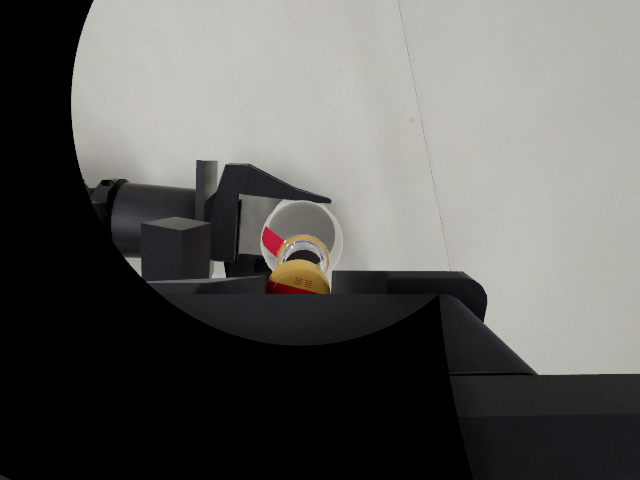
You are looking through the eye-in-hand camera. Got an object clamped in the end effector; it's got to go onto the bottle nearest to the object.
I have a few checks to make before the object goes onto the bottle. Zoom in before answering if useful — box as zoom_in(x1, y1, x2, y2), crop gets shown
zoom_in(220, 200, 350, 330)
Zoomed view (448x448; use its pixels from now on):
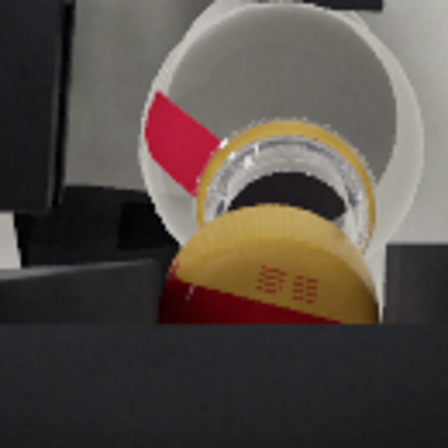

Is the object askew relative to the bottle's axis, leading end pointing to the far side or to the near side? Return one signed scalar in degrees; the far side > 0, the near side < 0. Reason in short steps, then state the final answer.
If it were straight, the object would be seen about 23° from end-on
It's seen about 23° from end-on
Its rear end leans 23 - 23 = 0°
=> 0

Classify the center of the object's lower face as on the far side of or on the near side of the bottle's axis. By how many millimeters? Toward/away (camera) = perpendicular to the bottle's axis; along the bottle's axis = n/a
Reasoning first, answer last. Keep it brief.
Leading end at [270, 306], bottle at [288, 237]
Gap along the axis ≈ 23.7 mm
Pushed straight on, it lands at [271, 248]
Its miss has a component of 11.0 px to the far side
Scale that way ≈ 5.88 px/mm
Offset = 11.0 / 5.88 = 1.9 mm
=> 1.9 mm to the far side
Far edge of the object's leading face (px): [270, 404]
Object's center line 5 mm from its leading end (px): [269, 321]
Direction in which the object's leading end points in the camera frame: [-0.06, -0.24, 0.97]
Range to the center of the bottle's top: 16.8 cm
